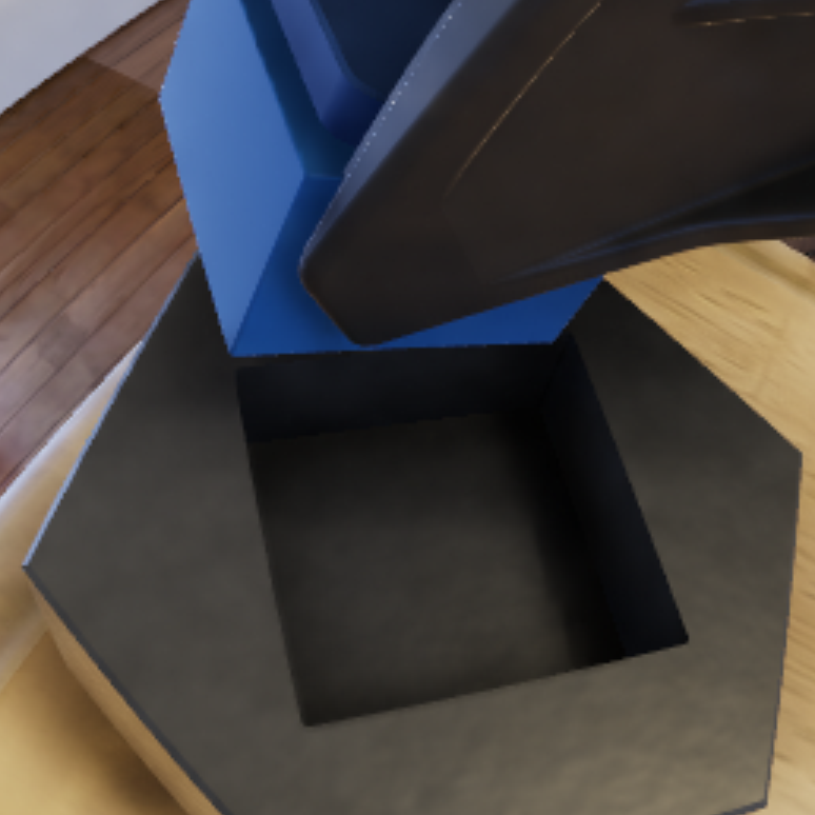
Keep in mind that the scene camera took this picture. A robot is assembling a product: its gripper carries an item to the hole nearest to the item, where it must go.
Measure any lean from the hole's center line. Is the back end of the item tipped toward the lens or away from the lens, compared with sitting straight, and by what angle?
Away from the lens, 7°
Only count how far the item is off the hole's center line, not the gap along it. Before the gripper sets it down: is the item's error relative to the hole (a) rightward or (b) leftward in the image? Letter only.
b
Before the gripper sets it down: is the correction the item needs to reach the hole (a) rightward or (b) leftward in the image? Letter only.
a
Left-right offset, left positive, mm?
15.8 mm
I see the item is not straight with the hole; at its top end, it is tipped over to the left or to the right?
It is tipped to the right.
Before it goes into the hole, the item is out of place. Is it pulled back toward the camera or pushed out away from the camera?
Pushed out
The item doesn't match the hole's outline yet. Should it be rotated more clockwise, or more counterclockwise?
It should be rotated more clockwise.
